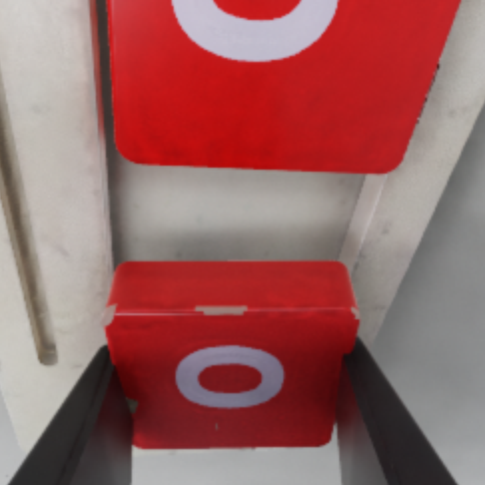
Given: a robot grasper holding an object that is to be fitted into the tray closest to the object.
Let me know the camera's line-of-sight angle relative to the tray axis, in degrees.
51
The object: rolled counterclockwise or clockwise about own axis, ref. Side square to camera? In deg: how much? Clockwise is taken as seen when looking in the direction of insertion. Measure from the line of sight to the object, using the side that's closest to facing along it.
0 degrees
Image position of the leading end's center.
(231, 338)
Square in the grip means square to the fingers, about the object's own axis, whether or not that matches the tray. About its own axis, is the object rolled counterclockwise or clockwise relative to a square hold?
clockwise
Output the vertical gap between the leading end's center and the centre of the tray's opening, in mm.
3
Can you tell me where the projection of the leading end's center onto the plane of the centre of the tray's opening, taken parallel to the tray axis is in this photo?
(229, 324)
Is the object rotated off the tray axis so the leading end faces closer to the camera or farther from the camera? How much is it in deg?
3 degrees farther
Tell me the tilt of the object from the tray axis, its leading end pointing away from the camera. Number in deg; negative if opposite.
3
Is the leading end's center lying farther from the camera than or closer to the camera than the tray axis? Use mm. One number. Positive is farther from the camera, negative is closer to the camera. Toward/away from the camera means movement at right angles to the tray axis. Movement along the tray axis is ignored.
-2
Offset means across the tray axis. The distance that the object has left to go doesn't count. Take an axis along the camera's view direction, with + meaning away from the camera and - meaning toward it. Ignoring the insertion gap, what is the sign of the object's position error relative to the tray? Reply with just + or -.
-
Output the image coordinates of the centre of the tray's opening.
(225, 331)
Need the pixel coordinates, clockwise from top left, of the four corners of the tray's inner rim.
(97, 125), (398, 142), (291, 437), (121, 445)
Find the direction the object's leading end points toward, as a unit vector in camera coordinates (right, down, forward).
[-0.04, -0.67, 0.74]
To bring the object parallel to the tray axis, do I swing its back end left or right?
right
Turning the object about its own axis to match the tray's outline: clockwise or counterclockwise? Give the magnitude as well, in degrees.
6 degrees clockwise
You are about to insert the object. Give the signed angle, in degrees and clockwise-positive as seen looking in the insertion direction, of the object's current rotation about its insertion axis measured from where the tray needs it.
-6°
